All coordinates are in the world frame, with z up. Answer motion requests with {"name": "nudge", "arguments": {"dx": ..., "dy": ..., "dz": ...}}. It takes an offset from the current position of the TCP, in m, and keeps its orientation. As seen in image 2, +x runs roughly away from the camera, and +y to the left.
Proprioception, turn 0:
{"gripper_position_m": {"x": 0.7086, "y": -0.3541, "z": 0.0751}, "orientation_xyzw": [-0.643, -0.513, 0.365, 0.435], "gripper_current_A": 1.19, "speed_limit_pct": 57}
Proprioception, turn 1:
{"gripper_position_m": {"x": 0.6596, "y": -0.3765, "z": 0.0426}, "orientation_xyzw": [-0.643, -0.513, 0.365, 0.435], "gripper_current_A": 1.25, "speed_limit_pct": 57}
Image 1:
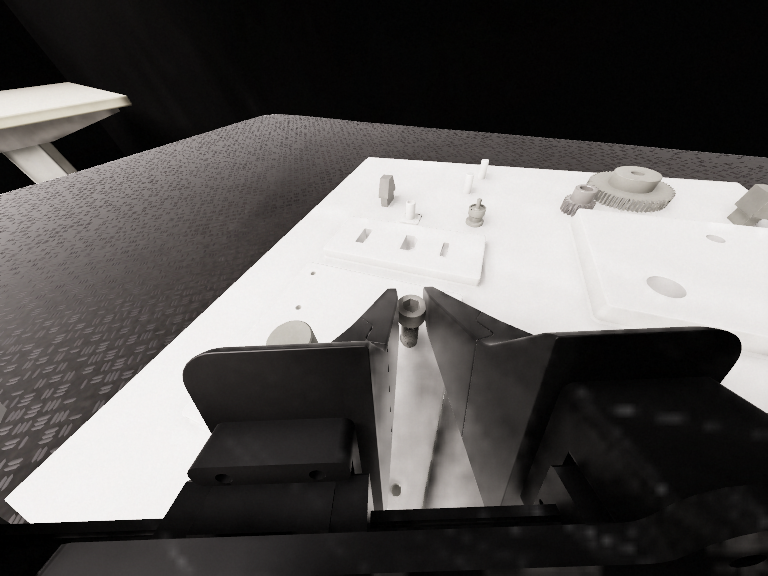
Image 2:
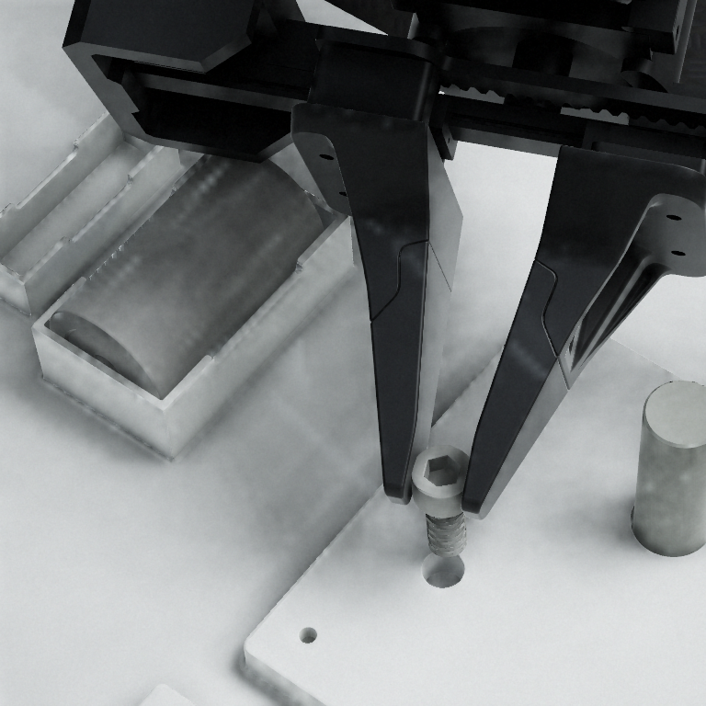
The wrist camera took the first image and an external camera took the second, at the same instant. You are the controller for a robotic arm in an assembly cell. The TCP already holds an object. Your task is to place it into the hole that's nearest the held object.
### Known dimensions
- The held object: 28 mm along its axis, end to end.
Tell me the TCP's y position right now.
-0.3765 m

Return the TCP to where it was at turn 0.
{"name": "nudge", "arguments": {"dx": 0.0490, "dy": 0.0224, "dz": 0.0325}}

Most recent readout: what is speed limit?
57%

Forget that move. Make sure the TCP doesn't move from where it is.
{"name": "nudge", "arguments": {"dx": 0.0000, "dy": 0.0000, "dz": 0.0000}}

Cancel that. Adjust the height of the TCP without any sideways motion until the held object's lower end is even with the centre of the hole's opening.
{"name": "nudge", "arguments": {"dx": 0.0000, "dy": 0.0000, "dz": -0.0041}}
